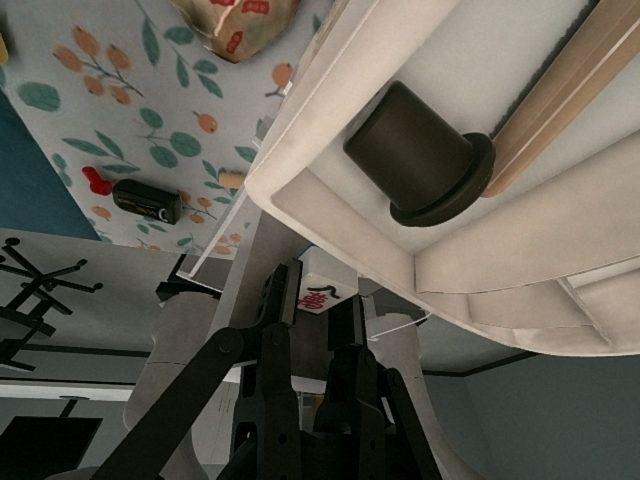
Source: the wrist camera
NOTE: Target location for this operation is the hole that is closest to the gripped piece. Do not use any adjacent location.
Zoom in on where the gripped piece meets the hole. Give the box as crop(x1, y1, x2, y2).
crop(250, 230, 370, 350)
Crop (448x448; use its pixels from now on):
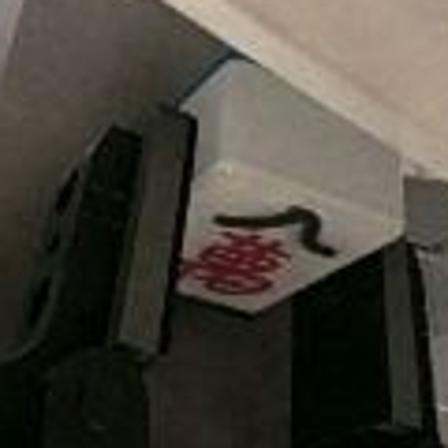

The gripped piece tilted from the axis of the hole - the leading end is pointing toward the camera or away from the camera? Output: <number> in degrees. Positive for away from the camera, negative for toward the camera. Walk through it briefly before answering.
If it were straight, the gripped piece would be seen about 42° from end-on
It's seen about 35° from end-on
Its back end leans 42 - 35 = 7° toward the camera, so its leading end points away from the camera
So: 7

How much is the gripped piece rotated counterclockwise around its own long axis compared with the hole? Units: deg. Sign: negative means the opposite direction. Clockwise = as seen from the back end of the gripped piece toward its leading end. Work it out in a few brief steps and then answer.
Across its leading end, its midline runs from (104, 211) to (257, 260)
Matched to the hole, that would run from (104, 211) to (257, 260)
So it's rolled about 0°
So: 0

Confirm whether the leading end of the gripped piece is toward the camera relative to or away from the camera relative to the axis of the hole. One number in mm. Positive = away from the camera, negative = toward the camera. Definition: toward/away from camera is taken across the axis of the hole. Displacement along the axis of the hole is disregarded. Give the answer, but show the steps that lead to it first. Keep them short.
Leading end at (184, 236), hole at (181, 235)
Gap along the axis ≈ 2.2 mm
Pushed straight in, it lands at (177, 241)
Its miss has a component of 6.3 px toward the camera
Scale that way ≈ 4.15 px/mm
Offset = 6.3 / 4.15 = 1.5 mm
So: -1.5
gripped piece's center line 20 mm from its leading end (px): (241, 194)
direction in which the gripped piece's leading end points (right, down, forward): [-0.54, 0.51, 0.67]
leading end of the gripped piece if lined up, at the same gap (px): (188, 231)
